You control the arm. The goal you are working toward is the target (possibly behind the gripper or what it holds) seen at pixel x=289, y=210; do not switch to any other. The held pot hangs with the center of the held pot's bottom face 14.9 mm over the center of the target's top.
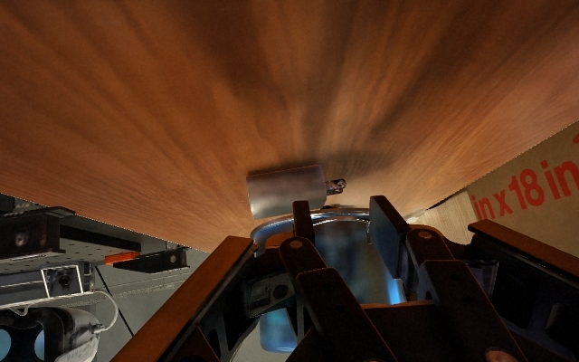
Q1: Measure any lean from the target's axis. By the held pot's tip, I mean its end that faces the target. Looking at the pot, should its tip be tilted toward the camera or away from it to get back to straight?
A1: toward

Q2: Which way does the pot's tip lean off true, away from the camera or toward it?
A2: Away

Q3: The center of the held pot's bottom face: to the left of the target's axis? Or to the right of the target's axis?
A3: right

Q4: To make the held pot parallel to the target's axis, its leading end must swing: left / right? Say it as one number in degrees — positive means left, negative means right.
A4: 5

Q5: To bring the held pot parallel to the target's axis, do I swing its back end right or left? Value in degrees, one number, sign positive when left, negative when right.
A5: -5

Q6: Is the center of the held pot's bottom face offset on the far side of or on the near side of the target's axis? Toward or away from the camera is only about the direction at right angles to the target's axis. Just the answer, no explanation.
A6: far side

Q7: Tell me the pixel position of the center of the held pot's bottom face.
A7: [323, 229]

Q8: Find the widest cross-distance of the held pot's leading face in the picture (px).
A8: 151

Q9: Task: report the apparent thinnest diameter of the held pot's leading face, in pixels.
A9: 35

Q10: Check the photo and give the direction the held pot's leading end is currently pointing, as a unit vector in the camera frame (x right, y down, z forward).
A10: [-0.08, -0.93, 0.37]

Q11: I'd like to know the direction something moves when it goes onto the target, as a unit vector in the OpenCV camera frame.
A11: [-0.18, -0.94, 0.28]

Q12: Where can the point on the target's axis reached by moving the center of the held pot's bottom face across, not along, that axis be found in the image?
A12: [293, 233]

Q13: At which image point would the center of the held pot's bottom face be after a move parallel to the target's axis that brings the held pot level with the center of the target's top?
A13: [319, 207]
